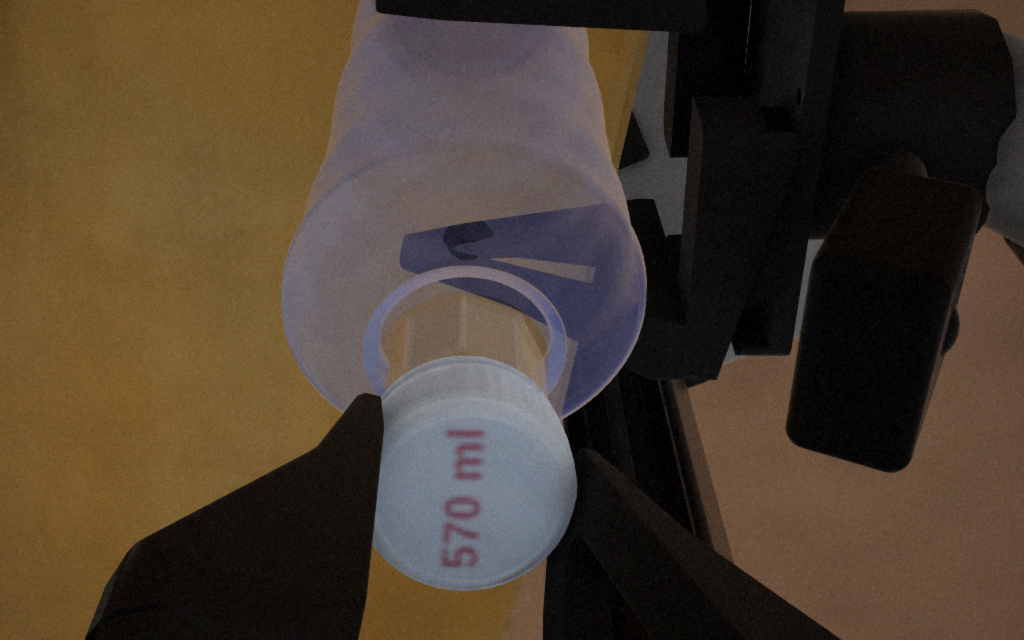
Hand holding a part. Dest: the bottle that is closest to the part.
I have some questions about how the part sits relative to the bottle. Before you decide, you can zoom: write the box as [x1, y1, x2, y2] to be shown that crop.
[320, 250, 630, 560]
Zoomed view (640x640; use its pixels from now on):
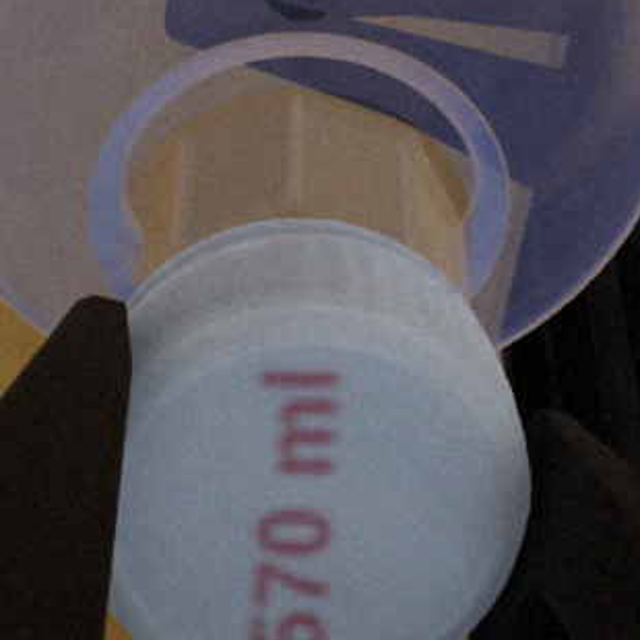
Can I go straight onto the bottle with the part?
Not yet. Tilt the part's back end 3° left and 14° to the far side, pivoting on its leading end. Move the part 2 mm to the near side. Then push it straight on.
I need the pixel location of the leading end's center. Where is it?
(295, 402)
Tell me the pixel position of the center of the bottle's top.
(299, 335)
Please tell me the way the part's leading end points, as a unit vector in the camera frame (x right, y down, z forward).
[-0.08, -0.34, 0.94]
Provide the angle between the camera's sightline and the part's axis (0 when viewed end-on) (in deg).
27°
